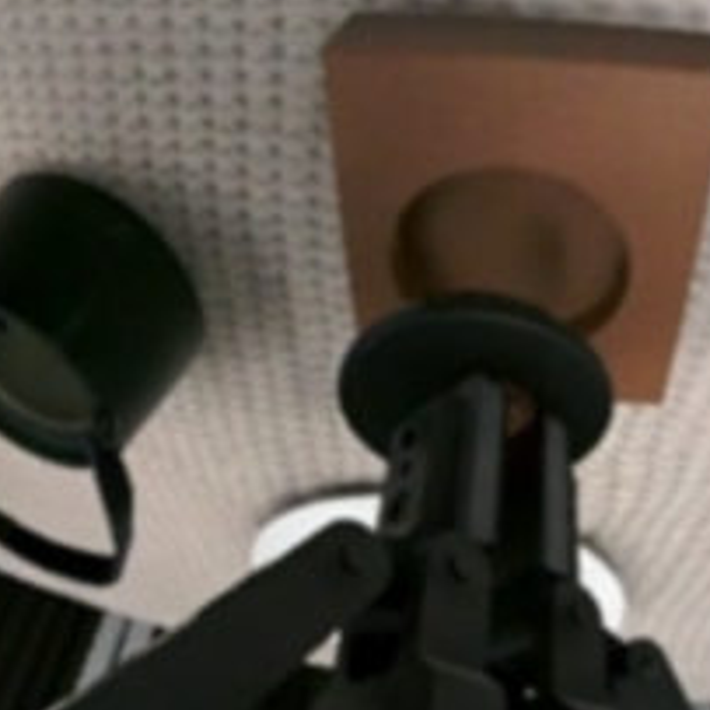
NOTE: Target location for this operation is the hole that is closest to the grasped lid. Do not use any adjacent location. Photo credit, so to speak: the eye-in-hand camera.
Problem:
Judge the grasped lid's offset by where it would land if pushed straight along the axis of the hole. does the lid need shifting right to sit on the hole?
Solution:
yes
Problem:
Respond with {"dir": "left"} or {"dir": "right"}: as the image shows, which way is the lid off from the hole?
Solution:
{"dir": "left"}
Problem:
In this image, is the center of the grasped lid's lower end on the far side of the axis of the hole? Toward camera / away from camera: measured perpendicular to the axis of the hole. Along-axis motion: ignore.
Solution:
yes
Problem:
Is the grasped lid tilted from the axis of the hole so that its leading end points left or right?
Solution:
left
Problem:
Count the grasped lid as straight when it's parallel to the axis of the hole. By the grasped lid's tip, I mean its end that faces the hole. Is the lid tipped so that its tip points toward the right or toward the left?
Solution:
Its tip points toward the left.
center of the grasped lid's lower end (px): (477, 370)
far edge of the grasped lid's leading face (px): (467, 435)
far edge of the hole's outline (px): (493, 354)
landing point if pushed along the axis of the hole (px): (491, 286)
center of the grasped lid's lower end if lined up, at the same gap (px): (495, 354)
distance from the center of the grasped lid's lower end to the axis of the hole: 7 mm
